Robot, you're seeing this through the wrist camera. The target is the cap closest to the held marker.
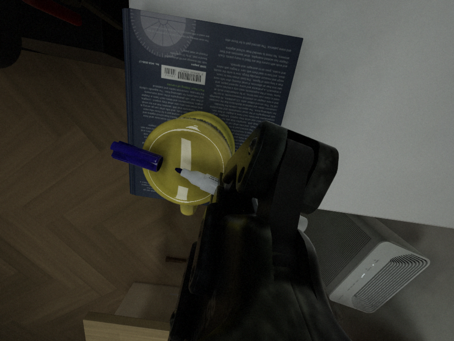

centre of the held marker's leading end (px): (175, 168)
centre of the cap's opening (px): (159, 164)
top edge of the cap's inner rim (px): (162, 156)
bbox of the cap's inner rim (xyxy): [156, 156, 163, 171]
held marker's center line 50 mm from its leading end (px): (225, 191)
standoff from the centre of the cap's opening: 13.2 mm
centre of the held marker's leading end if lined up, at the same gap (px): (174, 168)
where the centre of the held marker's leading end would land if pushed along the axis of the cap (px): (160, 163)

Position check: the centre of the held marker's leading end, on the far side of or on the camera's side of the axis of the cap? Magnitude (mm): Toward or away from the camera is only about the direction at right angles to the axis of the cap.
Unclear from this view: probably between 6.0 mm to the camera's side and 9.0 mm to the far side. A closer look or another angle would help.

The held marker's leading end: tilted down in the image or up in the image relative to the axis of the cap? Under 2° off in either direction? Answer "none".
up

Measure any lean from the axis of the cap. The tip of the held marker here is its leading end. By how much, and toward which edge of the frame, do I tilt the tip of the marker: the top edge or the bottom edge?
5° toward the bottom edge

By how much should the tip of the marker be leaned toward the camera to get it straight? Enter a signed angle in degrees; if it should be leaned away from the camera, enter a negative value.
11°

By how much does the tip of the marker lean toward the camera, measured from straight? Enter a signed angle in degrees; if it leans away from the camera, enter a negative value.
-11°

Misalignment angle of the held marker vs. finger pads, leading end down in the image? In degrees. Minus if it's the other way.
0
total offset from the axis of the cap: 1.7 mm
